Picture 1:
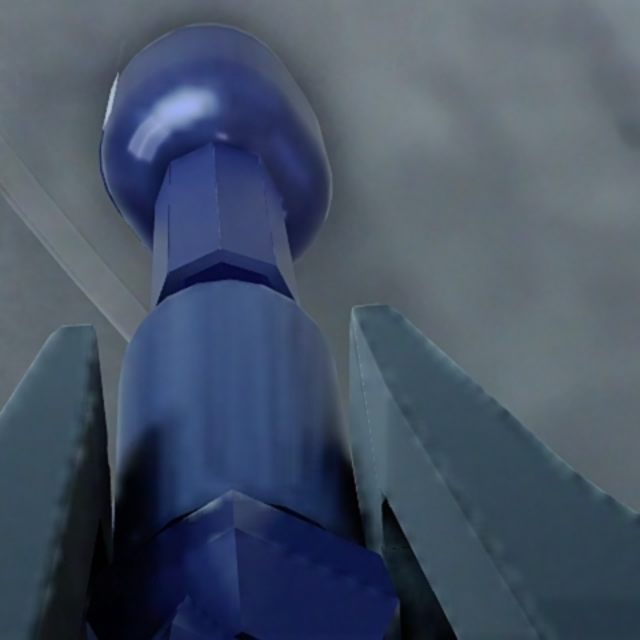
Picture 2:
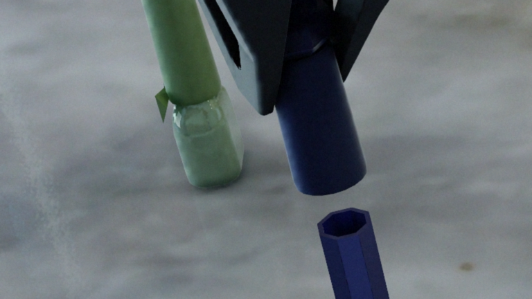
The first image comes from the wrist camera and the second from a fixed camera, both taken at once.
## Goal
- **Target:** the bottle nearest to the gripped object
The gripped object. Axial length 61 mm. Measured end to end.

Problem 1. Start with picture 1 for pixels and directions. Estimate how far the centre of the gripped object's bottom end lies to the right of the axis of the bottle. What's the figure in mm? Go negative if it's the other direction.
0.0
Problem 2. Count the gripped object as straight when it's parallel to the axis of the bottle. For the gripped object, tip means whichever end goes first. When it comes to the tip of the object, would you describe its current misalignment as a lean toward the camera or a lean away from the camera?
Away
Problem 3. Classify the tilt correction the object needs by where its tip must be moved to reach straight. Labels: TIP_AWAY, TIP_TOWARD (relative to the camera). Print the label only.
TIP_TOWARD
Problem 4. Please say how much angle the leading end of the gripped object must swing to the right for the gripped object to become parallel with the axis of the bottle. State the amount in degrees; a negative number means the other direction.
0.6
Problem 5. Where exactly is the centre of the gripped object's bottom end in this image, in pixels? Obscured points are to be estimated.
(227, 379)
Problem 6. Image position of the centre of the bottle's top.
(225, 318)
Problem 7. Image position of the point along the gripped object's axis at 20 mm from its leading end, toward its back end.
(234, 477)
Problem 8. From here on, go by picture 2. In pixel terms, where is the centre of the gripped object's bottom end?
(331, 176)
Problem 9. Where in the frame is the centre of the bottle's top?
(344, 223)
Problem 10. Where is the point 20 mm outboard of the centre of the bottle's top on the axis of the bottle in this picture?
(328, 163)
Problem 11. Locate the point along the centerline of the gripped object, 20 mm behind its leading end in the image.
(314, 113)
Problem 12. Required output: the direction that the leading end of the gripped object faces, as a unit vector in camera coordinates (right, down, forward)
[0.25, 0.86, 0.44]
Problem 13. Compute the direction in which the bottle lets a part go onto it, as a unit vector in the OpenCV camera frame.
[0.23, 0.84, 0.49]
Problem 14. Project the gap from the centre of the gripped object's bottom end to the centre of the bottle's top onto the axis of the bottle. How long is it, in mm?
15.4 mm
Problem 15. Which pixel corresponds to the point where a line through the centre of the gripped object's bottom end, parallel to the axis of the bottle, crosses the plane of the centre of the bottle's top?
(343, 222)
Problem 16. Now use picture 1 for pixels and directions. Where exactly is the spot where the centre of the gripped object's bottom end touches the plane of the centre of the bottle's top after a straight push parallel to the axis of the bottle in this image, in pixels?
(225, 314)
